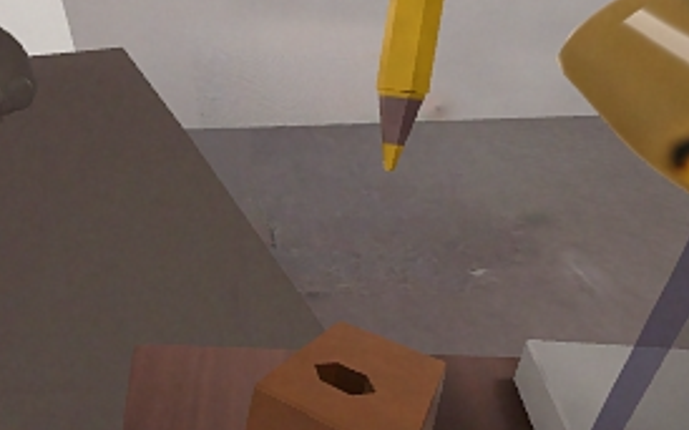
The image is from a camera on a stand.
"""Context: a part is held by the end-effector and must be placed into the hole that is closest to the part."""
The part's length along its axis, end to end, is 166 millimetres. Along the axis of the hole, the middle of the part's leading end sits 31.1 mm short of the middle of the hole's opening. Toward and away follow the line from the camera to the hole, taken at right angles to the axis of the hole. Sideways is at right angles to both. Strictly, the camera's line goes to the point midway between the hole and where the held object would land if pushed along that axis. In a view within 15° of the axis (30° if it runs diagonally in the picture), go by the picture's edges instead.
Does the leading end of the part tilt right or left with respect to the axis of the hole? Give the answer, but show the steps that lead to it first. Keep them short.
Leading end at (389, 170)
20 mm back along its center line: (410, 36)
If it were straight, that would be at (417, 40)
The difference has a component of 7.5 px left
At about 7.22 px/mm, that's 7.5 / 7.22 = 1.0 mm
Its tail end leans asin(1.0 / 20) = 3° that way, so its leading end points right
So: Right

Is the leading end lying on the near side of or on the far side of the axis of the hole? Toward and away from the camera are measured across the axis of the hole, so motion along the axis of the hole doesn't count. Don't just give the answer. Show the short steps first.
Leading end at (389, 170), hole at (344, 378)
Gap along the axis ≈ 31.1 mm
Pushed straight in, it lands at (346, 369)
Its miss has a component of 9.0 px to the far side
Scale that way ≈ 2.73 px/mm
Offset = 9.0 / 2.73 = 3.3 mm
So: Far side

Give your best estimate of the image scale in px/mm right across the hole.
7.4
